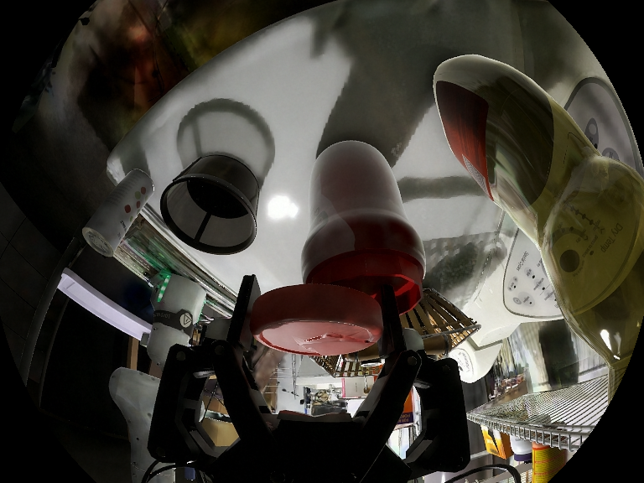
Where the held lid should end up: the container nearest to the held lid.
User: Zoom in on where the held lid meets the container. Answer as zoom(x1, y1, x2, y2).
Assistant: zoom(90, 113, 460, 483)
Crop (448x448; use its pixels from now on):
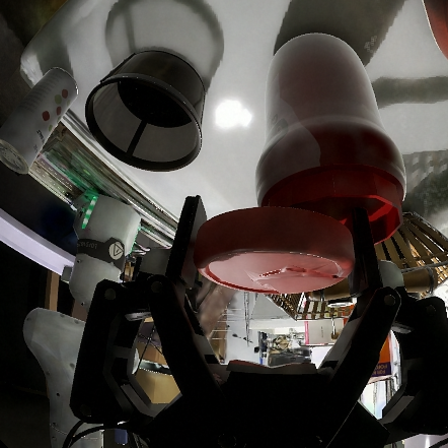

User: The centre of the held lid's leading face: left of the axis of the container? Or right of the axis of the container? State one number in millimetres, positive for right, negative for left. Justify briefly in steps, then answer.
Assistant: Leading end at (274, 246), container at (335, 232)
Gap along the axis ≈ 4.0 mm
Pushed straight on, it lands at (274, 237)
Its miss has a component of 61.6 px left
Scale that way ≈ 2.38 px/mm
Offset = 61.6 / 2.38 = 25.9 mm
Answer: -25.9

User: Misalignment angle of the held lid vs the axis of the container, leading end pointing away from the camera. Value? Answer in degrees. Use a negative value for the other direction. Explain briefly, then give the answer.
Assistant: If it were straight, the held lid would be seen about 68° from end-on
It's seen about 67° from end-on
Its back end leans 68 - 67 = 1° closer to the camera, so its leading end points farther from the camera
Answer: 1

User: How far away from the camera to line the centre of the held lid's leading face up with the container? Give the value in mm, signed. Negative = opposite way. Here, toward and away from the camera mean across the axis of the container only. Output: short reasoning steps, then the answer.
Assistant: Leading end at (274, 246), container at (335, 232)
Gap along the axis ≈ 4.0 mm
Pushed straight on, it lands at (274, 237)
Its miss has a component of 3.0 px farther from the camera
Scale that way ≈ 0.97 px/mm
Offset = 3.0 / 0.97 = 3.1 mm
Answer: -3.1

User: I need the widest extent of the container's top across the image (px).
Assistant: 138 px

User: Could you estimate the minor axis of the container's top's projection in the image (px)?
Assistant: 60 px

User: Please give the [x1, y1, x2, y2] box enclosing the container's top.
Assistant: [266, 194, 403, 255]

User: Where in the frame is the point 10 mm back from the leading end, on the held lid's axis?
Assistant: (273, 268)

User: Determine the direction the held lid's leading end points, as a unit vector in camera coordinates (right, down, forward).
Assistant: [0.01, -0.74, 0.67]

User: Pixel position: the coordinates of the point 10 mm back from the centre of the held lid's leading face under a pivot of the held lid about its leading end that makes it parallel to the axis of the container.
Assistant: (273, 268)
